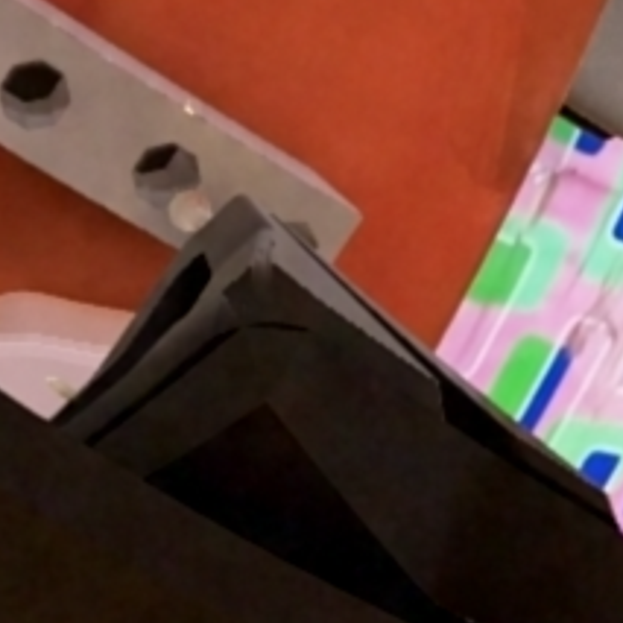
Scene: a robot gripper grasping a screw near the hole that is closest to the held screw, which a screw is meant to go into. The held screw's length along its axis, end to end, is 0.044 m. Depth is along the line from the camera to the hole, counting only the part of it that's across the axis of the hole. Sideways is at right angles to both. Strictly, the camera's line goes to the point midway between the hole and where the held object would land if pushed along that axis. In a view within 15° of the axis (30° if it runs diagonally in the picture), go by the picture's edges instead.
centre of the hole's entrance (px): x=166, y=176
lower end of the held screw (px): x=188, y=209
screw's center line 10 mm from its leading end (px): x=200, y=220
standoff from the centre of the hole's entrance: 14.6 mm
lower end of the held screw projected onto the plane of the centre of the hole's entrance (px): x=174, y=186
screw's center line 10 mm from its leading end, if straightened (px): x=199, y=227

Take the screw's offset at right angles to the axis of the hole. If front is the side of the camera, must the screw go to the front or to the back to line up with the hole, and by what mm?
To the front, 2.6 mm.

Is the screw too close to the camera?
No.

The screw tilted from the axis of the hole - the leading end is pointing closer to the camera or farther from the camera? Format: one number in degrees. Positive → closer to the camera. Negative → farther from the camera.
-6

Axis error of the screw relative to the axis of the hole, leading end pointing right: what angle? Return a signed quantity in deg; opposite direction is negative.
-5

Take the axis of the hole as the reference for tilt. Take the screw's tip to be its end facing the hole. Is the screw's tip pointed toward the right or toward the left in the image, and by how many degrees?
Toward the left, 5°
